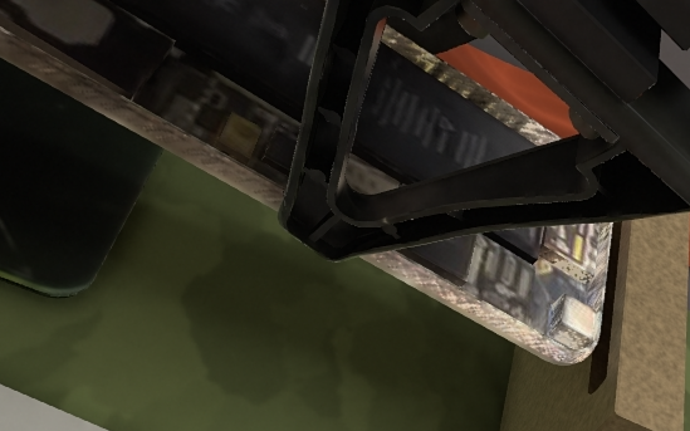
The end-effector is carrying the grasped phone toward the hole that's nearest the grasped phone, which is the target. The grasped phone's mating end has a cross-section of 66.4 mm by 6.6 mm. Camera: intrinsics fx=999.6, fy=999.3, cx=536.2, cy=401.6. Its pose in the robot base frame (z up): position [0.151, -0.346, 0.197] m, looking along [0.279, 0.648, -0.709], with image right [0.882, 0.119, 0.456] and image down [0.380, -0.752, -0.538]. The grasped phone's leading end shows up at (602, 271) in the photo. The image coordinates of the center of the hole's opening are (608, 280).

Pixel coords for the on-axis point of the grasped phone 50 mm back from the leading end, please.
(413, 156)
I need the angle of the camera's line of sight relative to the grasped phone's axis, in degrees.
70 deg
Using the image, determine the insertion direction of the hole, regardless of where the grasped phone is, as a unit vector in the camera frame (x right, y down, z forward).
[0.88, 0.38, 0.28]
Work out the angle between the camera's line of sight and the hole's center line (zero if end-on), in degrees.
73 deg
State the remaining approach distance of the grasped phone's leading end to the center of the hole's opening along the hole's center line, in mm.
2 mm
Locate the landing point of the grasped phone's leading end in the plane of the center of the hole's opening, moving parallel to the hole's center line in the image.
(611, 276)
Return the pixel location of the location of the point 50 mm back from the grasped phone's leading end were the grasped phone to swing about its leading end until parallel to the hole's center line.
(401, 175)
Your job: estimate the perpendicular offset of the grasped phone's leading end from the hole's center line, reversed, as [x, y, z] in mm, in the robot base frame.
[0.0, -0.1, -1.6]
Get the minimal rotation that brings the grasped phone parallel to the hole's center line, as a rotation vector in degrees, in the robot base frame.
[0, -7, 0]
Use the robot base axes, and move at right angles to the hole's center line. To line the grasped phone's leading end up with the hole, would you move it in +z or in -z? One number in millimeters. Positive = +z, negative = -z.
-2
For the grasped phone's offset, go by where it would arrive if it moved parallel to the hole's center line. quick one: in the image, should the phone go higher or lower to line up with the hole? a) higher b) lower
b
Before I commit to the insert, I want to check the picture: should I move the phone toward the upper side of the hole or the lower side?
Move it toward the lower side in the picture.
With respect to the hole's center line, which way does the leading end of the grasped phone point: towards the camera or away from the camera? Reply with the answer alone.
away
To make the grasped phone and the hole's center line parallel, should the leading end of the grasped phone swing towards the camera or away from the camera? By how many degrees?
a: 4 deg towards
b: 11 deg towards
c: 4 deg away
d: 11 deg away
a
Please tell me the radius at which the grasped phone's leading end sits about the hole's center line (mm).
2 mm
